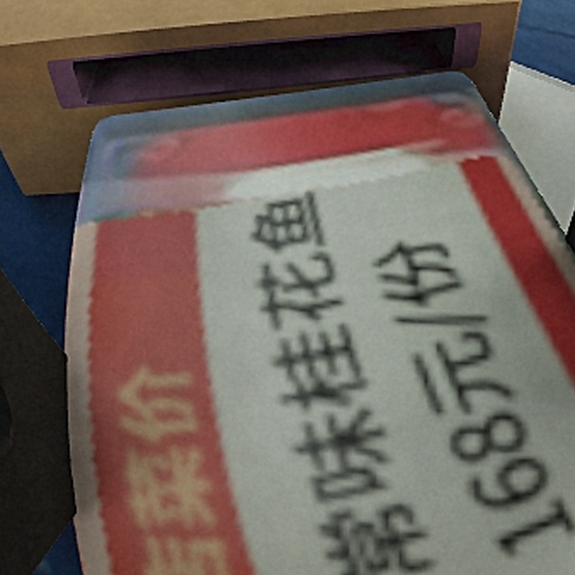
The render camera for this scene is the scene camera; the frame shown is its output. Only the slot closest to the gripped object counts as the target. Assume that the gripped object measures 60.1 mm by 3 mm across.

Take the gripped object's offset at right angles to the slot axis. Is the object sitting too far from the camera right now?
Yes
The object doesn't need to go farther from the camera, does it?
No, it doesn't.
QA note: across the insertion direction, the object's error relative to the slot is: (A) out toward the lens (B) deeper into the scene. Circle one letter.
B
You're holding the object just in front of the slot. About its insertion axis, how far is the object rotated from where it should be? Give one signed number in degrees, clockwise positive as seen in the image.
-1.5°
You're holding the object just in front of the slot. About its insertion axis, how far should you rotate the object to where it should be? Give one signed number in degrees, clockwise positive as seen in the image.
+1.5°
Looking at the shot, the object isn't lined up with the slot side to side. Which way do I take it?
Left
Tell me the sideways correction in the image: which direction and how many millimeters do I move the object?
Left, 2 mm
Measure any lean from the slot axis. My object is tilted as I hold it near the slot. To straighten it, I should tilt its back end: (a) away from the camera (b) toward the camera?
b
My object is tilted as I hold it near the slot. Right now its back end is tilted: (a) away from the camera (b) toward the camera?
a
